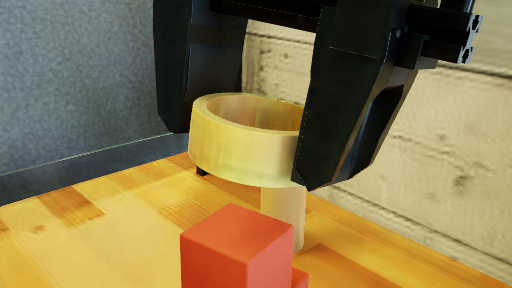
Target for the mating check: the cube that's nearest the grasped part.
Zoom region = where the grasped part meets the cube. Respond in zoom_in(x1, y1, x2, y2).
zoom_in(150, 38, 400, 288)
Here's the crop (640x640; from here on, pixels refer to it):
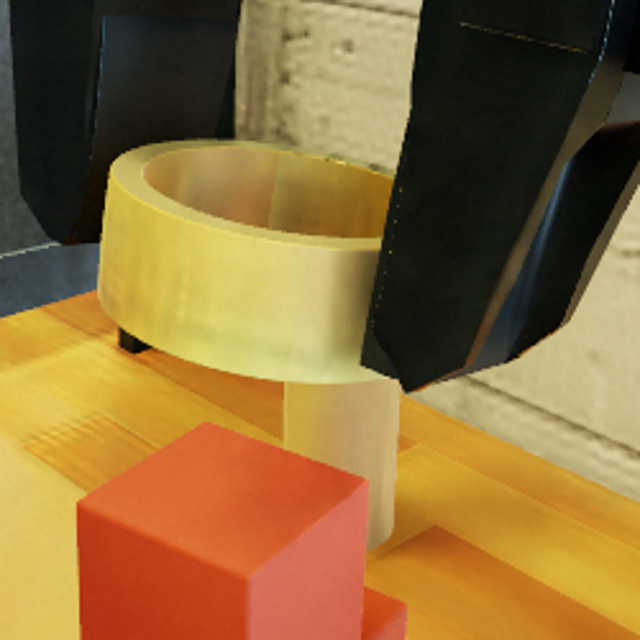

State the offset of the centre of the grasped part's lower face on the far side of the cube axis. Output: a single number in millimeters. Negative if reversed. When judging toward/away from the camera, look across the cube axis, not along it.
-13.2

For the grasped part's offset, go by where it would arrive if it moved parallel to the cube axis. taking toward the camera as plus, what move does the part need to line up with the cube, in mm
-13.2 mm

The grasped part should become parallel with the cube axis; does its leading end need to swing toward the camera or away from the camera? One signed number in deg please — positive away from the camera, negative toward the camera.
1.4

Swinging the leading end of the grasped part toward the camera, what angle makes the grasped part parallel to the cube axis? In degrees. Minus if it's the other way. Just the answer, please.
-1.4

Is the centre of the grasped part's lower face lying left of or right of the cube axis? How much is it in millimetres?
5.8 mm right

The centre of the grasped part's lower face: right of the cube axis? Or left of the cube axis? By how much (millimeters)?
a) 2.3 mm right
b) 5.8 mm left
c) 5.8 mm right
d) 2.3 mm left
c

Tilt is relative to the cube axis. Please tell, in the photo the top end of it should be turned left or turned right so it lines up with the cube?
left
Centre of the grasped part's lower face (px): (271, 308)
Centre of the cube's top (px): (225, 487)
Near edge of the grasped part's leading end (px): (276, 381)
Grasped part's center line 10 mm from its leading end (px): (284, 227)
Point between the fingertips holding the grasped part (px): (271, 294)
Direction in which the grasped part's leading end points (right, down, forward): [-0.14, 0.93, 0.33]
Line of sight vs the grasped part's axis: 68.9 deg
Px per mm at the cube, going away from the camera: 3.8
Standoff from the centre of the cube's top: 32.3 mm
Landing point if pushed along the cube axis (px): (269, 542)
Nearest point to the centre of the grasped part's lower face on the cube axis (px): (224, 268)
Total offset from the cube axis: 14.4 mm
